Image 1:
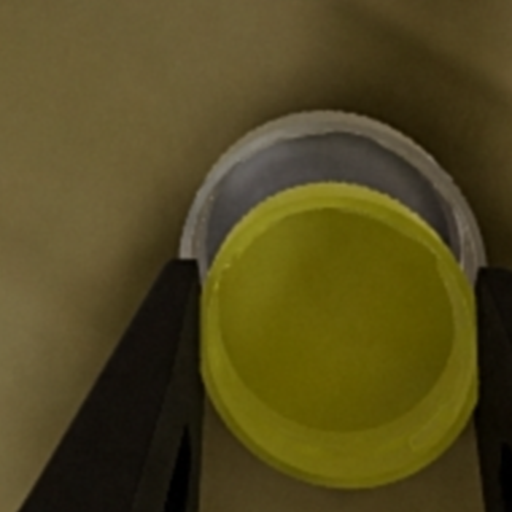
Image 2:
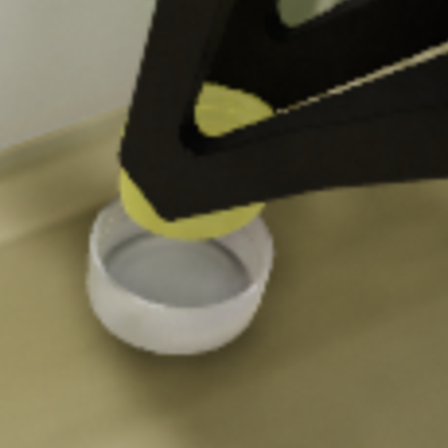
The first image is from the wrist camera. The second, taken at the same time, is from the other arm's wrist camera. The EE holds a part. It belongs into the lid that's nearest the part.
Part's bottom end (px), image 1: (333, 308)
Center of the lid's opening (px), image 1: (329, 273)
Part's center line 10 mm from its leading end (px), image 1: (337, 338)
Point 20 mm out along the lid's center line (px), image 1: (338, 338)
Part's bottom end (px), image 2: (193, 191)
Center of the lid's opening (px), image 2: (181, 243)
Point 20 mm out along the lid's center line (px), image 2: (201, 142)
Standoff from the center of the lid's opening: 11.0 mm
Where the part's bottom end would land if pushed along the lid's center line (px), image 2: (182, 244)
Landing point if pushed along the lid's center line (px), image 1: (328, 275)

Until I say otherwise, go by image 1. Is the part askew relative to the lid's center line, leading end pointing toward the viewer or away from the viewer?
Away

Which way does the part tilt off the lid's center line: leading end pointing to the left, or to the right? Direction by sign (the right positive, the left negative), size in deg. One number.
0
